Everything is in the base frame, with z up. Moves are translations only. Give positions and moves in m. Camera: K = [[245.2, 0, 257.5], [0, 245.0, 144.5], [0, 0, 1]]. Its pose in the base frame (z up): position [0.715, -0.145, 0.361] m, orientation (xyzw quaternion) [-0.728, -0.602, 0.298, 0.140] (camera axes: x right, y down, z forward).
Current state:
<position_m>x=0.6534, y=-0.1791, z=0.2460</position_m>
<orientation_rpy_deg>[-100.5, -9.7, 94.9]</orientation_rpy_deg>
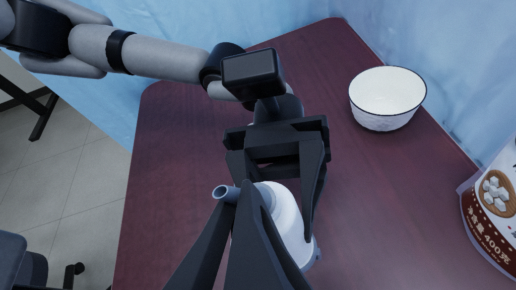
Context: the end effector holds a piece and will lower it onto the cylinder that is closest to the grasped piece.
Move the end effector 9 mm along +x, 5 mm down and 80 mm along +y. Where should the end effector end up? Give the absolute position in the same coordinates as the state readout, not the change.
x=0.6624, y=-0.0991, z=0.2410
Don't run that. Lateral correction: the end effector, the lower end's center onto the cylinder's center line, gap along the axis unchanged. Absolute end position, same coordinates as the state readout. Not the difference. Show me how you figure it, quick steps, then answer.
Now at x=0.6534, y=-0.1791, z=0.2460
Move by x=-0.0034, y=-0.0014, z=0.0000
x: 0.6534 - 0.0034 = 0.6500
y: -0.1791 - 0.0014 = -0.1805
z: 0.2460 + 0.0000 = 0.2460
=> x=0.6500, y=-0.1805, z=0.2460
